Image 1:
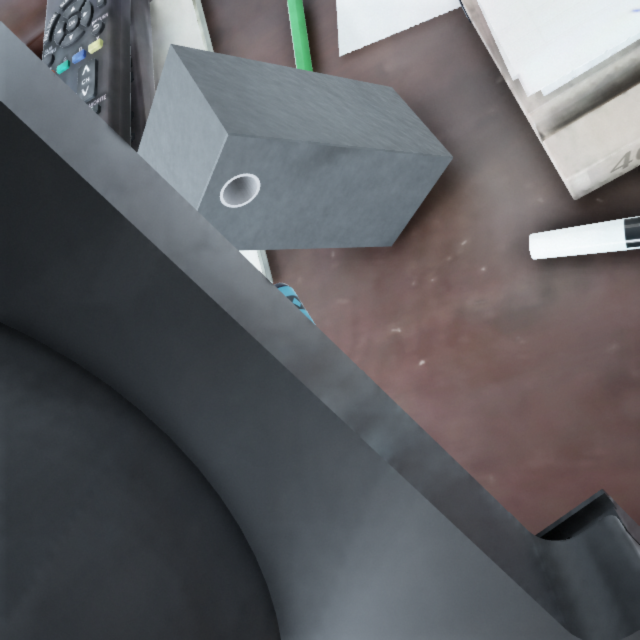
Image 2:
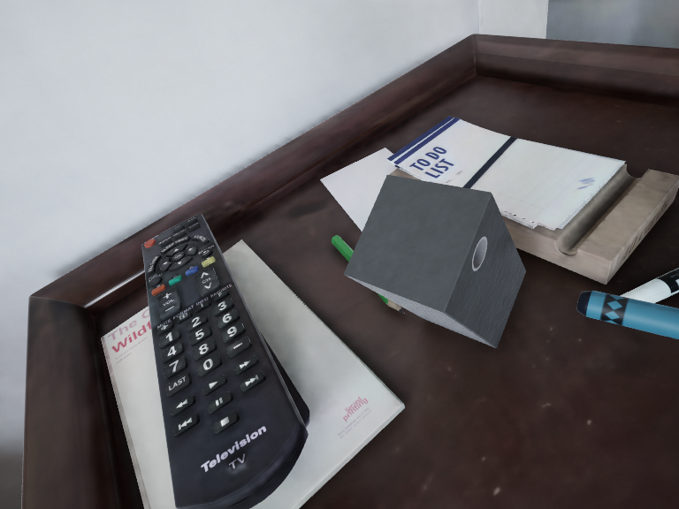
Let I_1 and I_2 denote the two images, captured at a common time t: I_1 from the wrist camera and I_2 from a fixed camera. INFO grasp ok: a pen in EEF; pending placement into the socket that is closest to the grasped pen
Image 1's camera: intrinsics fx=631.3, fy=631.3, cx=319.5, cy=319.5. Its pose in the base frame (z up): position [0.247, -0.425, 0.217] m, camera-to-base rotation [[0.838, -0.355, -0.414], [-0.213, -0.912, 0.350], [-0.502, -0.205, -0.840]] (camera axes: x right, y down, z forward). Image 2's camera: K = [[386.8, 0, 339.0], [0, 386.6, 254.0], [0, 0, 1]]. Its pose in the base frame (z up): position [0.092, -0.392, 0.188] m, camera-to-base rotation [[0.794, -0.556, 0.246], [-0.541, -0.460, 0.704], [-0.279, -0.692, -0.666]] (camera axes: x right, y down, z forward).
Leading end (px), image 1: [275, 289]
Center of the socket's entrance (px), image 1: [240, 190]
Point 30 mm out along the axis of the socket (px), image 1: [285, 265]
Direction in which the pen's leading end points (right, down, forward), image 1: [-0.46, -0.71, 0.53]
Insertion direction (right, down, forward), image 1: [-0.46, -0.76, 0.46]
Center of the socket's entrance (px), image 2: [479, 253]
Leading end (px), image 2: [577, 301]
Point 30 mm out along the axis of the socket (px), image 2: [575, 279]
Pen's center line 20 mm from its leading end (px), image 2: [663, 320]
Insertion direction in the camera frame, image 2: [-0.76, -0.26, 0.59]
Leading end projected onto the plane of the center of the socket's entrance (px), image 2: [472, 269]
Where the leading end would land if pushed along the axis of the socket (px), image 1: [228, 207]
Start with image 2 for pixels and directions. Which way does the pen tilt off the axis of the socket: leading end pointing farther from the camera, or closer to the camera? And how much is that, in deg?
Farther, 2°
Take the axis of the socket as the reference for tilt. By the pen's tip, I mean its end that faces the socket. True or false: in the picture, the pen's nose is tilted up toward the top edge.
False
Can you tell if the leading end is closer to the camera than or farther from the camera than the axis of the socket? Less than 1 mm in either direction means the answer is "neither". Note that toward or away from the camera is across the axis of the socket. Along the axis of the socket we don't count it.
Closer
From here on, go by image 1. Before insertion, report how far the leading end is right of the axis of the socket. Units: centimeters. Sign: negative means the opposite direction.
-0.6
